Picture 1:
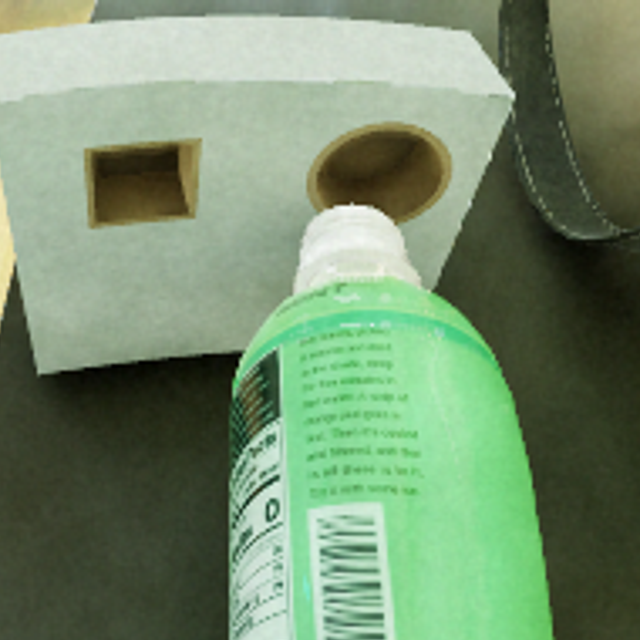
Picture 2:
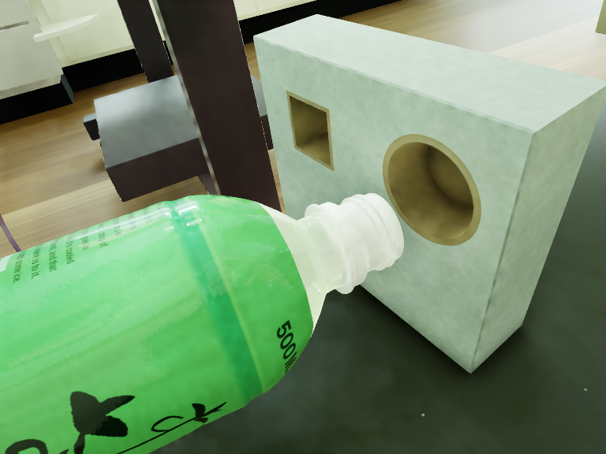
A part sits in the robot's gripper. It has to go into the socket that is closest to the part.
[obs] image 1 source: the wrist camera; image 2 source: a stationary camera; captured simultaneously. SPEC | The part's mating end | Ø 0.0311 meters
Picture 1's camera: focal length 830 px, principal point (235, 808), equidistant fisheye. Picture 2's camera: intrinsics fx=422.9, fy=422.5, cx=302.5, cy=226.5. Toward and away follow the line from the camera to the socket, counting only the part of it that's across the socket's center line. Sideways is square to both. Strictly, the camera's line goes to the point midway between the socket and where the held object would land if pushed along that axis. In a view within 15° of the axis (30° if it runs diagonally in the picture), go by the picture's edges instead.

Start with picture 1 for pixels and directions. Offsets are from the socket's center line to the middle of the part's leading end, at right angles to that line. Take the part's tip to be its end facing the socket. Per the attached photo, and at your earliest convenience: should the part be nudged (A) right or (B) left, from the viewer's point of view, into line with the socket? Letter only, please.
A
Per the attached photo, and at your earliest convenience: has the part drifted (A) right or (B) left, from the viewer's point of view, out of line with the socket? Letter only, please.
B
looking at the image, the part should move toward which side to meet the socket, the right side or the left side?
the right side
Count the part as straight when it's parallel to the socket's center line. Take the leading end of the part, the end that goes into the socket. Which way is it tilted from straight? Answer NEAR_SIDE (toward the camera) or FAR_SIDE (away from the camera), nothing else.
FAR_SIDE
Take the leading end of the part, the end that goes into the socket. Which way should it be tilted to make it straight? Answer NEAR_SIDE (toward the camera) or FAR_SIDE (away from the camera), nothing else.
NEAR_SIDE
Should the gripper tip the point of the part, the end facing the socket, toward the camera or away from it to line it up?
Toward the camera
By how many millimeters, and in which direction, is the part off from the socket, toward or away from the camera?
7.7 mm away from the camera
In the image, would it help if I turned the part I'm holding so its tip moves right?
No
